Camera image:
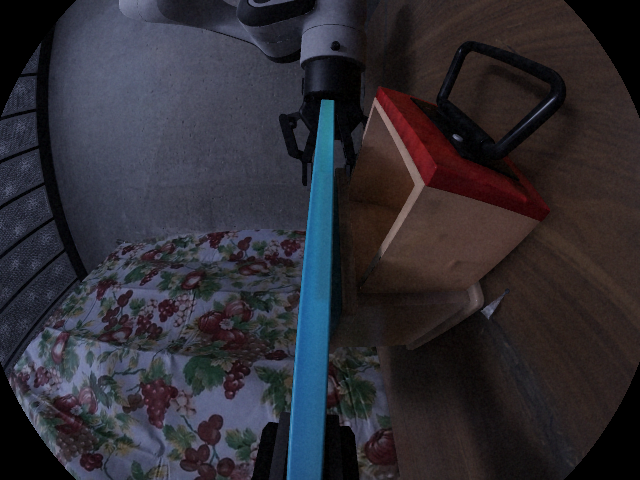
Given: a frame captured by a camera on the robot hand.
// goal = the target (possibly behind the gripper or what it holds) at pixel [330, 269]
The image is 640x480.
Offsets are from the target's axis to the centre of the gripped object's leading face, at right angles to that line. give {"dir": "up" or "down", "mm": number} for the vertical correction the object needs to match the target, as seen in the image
{"dir": "up", "mm": 14.8}

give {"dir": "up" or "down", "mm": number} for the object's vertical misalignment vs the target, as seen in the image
{"dir": "down", "mm": 14.8}
